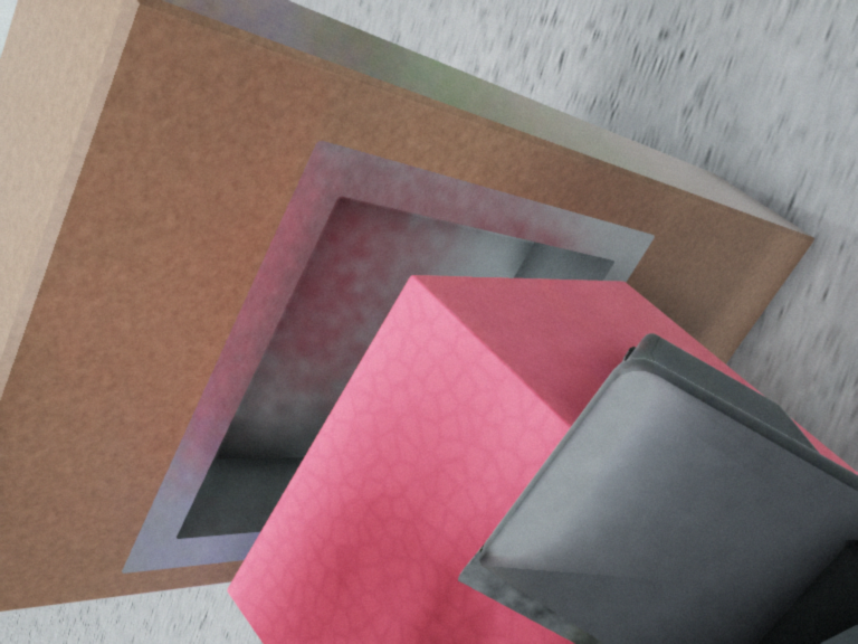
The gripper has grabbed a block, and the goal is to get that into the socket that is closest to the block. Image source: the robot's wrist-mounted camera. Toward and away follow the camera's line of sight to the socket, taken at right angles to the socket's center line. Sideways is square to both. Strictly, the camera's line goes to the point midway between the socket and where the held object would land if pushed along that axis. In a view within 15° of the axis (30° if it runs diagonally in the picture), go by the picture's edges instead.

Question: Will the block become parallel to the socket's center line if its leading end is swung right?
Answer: yes
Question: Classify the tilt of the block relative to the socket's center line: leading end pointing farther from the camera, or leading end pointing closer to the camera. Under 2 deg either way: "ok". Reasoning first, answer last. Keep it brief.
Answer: If it were straight, the block would be seen about 57° from end-on
It's seen about 67° from end-on
Its rear end leans 67 - 57 = 10° farther from the camera, so its leading end points closer to the camera
Answer: closer
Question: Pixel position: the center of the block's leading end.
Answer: (441, 422)
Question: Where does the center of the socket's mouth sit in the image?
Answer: (410, 390)
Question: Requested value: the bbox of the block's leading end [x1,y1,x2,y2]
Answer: [224, 273, 624, 590]
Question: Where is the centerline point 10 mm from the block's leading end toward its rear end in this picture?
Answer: (481, 465)
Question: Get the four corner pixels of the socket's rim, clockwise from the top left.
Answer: (338, 195), (615, 260), (456, 515), (175, 539)
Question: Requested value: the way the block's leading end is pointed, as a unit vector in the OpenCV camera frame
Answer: [-0.63, -0.62, 0.47]
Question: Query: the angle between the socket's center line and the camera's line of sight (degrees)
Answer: 54
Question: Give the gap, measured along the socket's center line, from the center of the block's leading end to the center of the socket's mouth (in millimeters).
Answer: 9.2
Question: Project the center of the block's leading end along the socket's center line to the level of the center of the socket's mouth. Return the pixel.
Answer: (411, 387)
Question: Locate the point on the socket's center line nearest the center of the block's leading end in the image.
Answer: (440, 425)
